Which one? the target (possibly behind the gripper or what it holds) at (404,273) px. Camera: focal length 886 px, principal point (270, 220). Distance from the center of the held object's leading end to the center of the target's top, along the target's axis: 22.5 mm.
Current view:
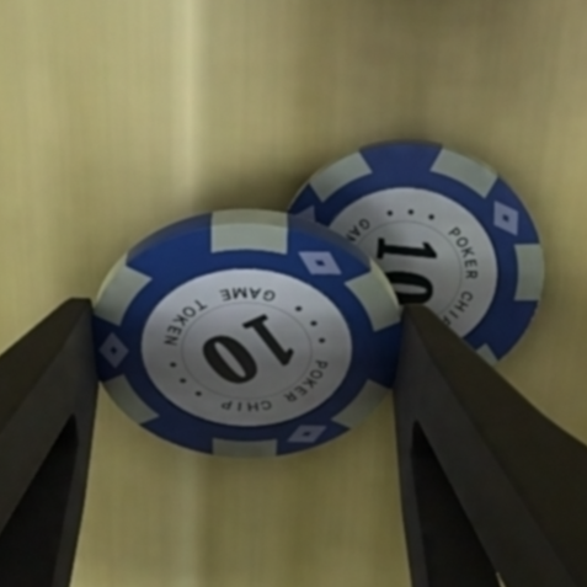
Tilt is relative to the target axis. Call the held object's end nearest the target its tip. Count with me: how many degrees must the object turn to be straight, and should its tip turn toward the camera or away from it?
12 degrees, away from the camera.
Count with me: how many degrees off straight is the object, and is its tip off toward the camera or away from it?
12 degrees, toward the camera.
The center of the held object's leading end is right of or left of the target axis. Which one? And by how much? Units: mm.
Left, 18.8 mm
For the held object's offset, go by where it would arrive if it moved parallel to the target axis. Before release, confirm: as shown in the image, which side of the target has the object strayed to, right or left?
Left
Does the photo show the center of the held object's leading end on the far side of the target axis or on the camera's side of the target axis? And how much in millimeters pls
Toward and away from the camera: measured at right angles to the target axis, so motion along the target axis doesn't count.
Far side, 5.4 mm
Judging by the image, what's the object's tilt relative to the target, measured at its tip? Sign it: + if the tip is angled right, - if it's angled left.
-13°
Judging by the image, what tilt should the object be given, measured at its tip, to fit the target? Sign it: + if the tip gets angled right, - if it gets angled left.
13°
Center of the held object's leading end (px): (247, 336)
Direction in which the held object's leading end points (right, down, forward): [0.00, -0.56, 0.83]
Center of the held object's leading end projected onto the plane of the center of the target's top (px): (277, 270)
